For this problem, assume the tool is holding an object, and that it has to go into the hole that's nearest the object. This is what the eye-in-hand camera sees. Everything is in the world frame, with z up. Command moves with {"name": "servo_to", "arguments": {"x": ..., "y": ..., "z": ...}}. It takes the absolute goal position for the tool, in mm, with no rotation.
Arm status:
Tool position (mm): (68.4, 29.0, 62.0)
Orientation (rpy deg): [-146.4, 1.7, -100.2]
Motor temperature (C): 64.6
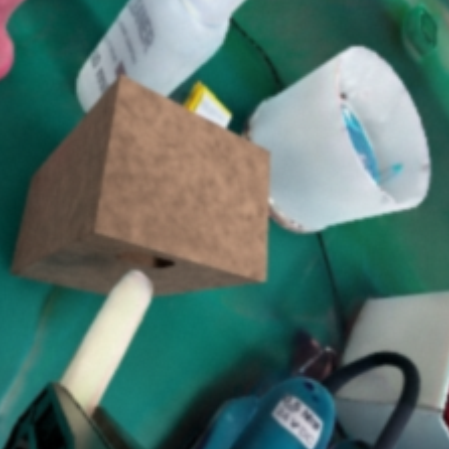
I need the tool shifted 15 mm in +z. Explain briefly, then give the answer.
Now at (68.4, 29.0, 62.0)
Move by (0.0, 0.0, 15.0)
x: 68.4 + 0.0 = 68.4
y: 29.0 + 0.0 = 29.0
z: 62.0 + 15.0 = 77.0
So: {"name": "servo_to", "arguments": {"x": 68.4, "y": 29.0, "z": 77.0}}
